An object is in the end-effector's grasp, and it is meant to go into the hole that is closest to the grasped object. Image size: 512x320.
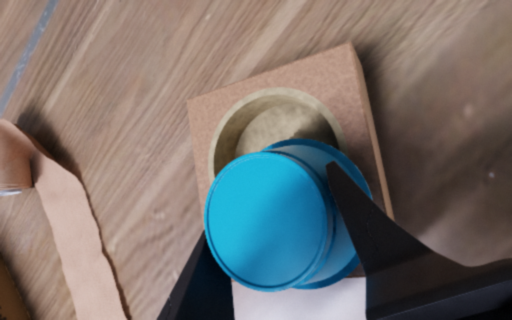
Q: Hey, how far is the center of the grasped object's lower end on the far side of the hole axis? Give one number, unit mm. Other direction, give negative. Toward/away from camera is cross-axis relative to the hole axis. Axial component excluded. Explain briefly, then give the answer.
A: Leading end at [296, 211], hole at [270, 162]
Gap along the axis ≈ 9.3 mm
Pushed straight in, it lands at [302, 210]
Its miss has a component of 27.4 px to the near side
Scale that way ≈ 1.68 px/mm
Offset = 27.4 / 1.68 = 16.3 mm
=> -16.3
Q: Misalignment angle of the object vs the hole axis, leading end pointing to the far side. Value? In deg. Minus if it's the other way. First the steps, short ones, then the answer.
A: If it were straight, the object would be seen about 20° from end-on
It's seen about 21° from end-on
Its back end leans 21 - 20 = 1° to the far side, so its leading end points to the near side
=> -1
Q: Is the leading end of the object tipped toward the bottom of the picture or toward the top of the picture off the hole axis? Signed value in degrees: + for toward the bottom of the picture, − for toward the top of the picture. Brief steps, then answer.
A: Leading end at [296, 211]
30 mm back along its center line: [272, 217]
If it were straight, that would be at [274, 219]
The difference has a component of 1.8 px toward the top of the picture
At about 2.36 px/mm, that's 1.8 / 2.36 = 0.8 mm
Its back end leans asin(0.8 / 30) = 2° that way, so its leading end points toward the bottom of the picture
=> 2
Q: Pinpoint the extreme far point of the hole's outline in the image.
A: [213, 169]
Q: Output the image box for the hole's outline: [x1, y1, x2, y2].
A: [213, 94, 340, 231]
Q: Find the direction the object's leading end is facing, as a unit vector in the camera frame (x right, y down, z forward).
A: [0.47, 0.07, 0.88]
